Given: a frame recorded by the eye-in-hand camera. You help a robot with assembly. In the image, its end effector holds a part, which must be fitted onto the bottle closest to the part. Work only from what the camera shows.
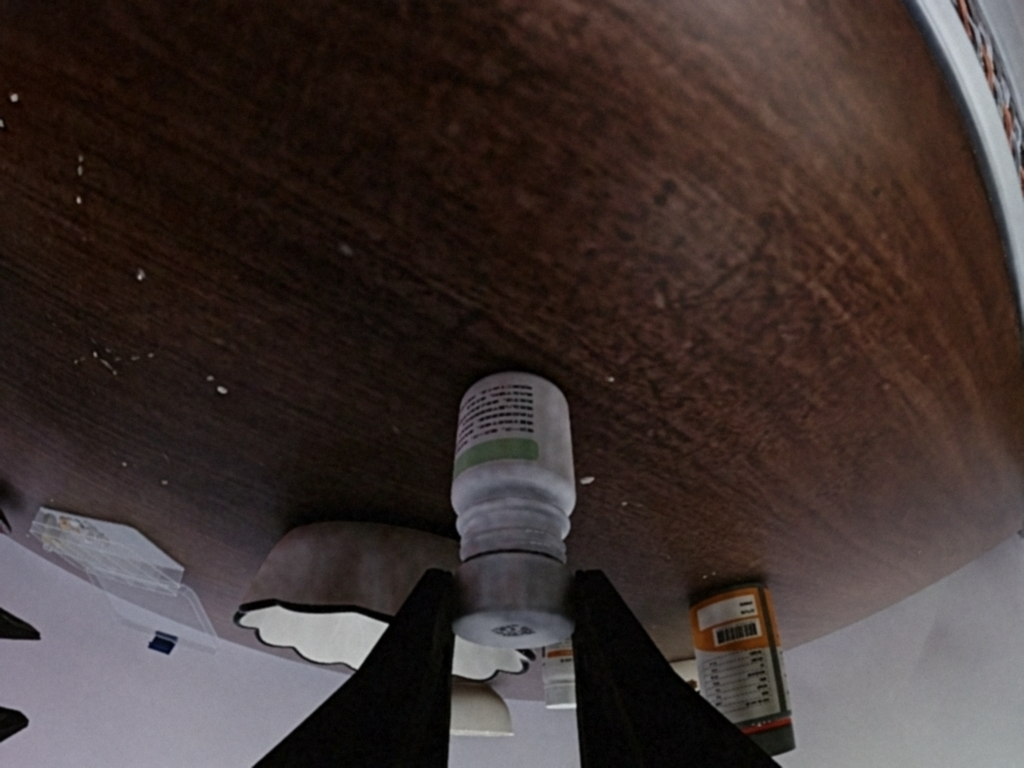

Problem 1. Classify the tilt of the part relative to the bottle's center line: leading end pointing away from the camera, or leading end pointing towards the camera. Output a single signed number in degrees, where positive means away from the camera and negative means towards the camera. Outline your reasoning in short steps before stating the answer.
If it were straight, the part would be seen about 69° from end-on
It's seen about 64° from end-on
Its rear end leans 69 - 64 = 5° towards the camera, so its leading end points away from the camera
Final answer: 5
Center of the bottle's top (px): (512, 572)
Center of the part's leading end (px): (513, 580)
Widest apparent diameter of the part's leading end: 121 px
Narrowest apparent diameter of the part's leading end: 51 px
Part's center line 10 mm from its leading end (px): (513, 623)
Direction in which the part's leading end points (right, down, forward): [0.00, -0.65, 0.76]
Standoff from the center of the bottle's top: 2.0 mm
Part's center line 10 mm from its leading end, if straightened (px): (513, 624)
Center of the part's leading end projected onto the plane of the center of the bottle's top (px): (513, 571)
